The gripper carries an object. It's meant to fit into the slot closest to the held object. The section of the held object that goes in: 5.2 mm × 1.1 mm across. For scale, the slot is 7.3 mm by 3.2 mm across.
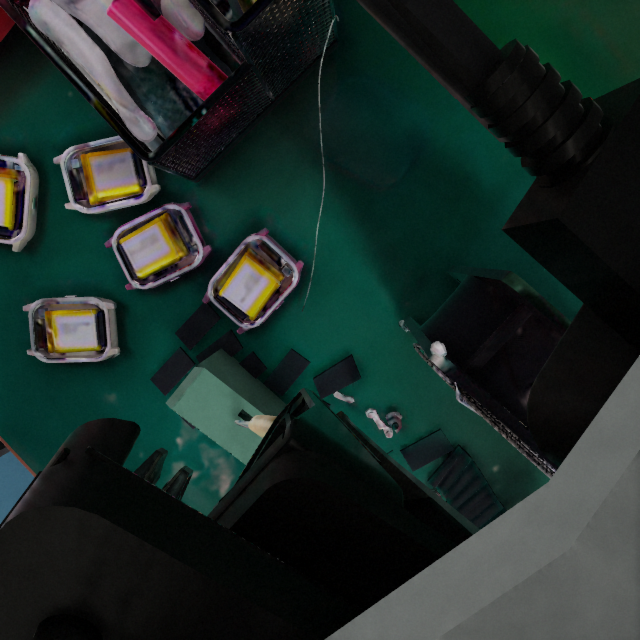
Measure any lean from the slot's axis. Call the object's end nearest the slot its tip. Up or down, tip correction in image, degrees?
Up 3°
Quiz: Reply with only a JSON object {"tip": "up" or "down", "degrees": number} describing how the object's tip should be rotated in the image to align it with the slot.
{"tip": "up", "degrees": 3}
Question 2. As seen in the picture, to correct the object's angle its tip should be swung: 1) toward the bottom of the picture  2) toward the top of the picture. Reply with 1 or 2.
2
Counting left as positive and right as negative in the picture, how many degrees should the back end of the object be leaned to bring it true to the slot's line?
2°
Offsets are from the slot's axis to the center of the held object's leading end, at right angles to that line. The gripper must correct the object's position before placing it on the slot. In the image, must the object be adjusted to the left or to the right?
To the right
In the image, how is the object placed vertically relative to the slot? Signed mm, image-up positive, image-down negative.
-2.0 mm
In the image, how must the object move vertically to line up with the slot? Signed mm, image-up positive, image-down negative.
+2.0 mm
